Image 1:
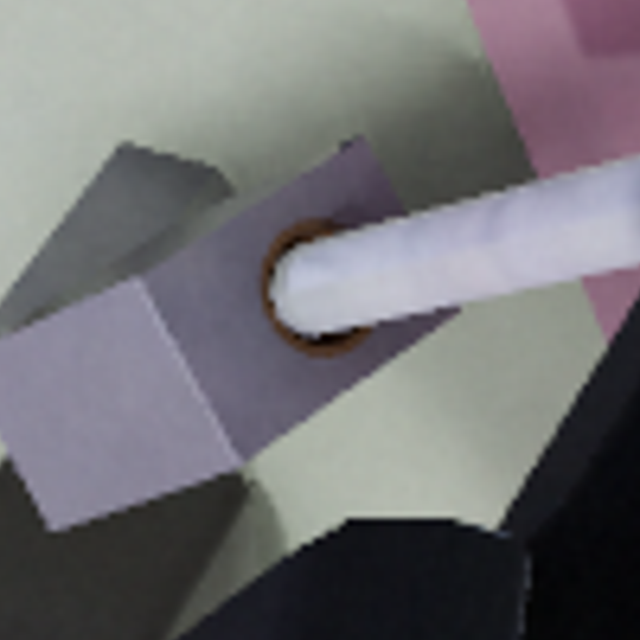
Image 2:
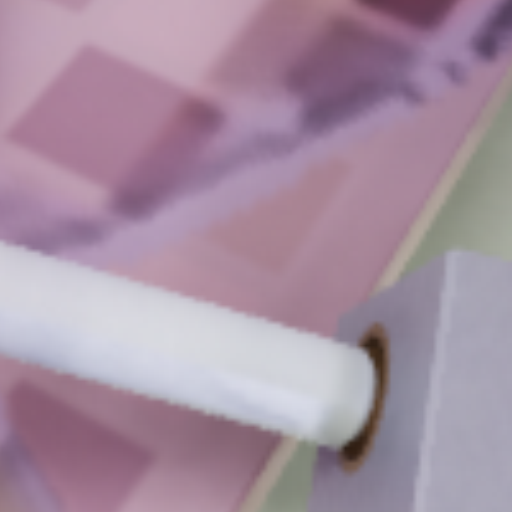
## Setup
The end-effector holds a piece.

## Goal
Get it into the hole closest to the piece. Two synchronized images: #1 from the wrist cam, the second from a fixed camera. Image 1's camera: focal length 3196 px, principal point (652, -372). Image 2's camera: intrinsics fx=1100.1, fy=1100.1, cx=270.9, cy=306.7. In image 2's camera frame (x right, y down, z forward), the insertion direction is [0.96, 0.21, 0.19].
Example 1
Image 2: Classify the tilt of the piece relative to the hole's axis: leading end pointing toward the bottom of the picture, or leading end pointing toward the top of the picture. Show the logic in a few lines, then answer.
Leading end at (363, 402)
20 mm back along its center line: (92, 324)
If it were straight, that would be at (86, 346)
The difference has a component of 22.9 px toward the top of the picture
At about 14.7 px/mm, that's 22.9 / 14.7 = 1.6 mm
Its tail end leans asin(1.6 / 20) = 5° that way, so its leading end points toward the bottom of the picture
Final answer: down
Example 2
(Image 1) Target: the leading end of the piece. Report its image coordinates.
(305, 290)
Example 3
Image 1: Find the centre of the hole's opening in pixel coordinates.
(321, 287)
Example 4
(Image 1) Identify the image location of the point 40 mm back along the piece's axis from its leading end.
(584, 222)
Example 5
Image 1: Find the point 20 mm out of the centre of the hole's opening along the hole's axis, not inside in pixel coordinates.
(450, 234)
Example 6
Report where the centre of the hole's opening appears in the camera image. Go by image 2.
(362, 398)
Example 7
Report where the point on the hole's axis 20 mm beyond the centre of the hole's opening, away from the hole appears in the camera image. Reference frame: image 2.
(91, 343)
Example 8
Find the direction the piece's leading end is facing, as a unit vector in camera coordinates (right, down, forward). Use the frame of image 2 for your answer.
[0.94, 0.28, 0.20]
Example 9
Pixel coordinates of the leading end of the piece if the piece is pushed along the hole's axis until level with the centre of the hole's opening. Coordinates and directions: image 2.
(368, 403)
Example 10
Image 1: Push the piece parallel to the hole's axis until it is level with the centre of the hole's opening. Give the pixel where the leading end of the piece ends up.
(303, 291)
